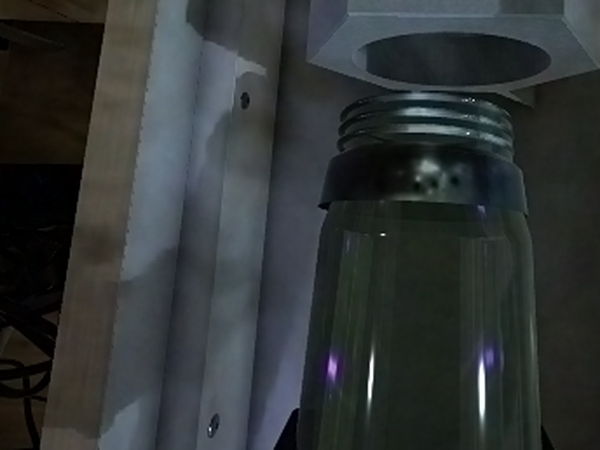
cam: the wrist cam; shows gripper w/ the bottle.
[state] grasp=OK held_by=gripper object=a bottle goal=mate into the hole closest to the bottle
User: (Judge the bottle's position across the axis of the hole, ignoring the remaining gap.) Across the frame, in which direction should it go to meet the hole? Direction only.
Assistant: right
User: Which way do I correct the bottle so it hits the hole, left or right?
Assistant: right
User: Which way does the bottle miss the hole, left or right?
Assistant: left
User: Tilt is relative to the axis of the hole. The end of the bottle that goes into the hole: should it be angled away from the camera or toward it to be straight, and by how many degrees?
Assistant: Toward the camera, 10.8°
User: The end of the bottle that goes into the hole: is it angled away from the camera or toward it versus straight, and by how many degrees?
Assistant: Away from the camera, 10.8°
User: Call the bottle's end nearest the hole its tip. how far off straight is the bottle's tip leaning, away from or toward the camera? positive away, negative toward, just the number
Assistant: +10.8°
